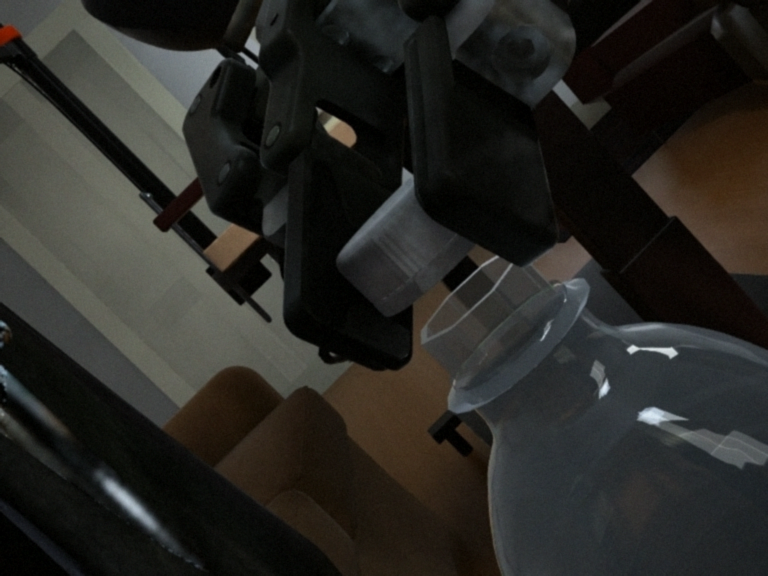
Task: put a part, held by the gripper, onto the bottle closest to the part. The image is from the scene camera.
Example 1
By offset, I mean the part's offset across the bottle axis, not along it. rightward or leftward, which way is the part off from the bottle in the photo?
rightward
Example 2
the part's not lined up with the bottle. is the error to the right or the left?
to the right
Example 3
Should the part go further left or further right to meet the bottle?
left
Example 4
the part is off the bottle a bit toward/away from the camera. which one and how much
toward, 4.1 mm
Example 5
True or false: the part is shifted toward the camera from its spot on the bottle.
True
